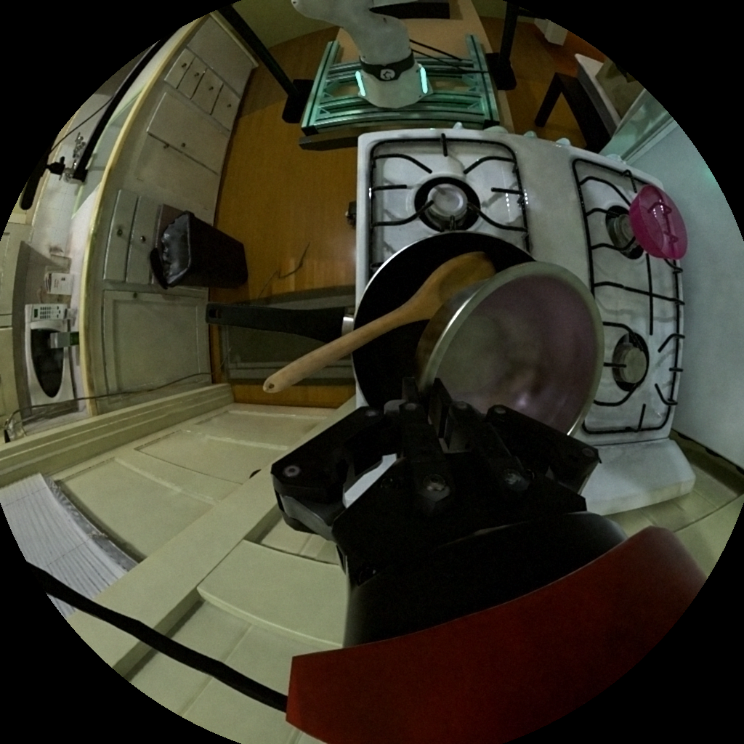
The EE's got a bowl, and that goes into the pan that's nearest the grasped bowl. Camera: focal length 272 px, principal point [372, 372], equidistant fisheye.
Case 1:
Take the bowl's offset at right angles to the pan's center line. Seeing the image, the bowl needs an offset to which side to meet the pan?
The right
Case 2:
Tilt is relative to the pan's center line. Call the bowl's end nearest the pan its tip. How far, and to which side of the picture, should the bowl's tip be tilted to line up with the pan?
22° to the right
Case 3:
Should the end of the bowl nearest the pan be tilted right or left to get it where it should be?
right
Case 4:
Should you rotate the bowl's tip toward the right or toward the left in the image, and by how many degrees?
Toward the right, 22°
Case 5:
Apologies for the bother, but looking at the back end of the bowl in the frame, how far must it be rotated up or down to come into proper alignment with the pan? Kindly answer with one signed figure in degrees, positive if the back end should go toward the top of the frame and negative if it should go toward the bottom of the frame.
+12°
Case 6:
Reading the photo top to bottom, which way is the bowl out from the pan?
Toward the bottom
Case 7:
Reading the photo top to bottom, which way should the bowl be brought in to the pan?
Toward the top
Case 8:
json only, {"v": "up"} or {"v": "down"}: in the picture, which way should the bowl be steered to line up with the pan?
{"v": "up"}
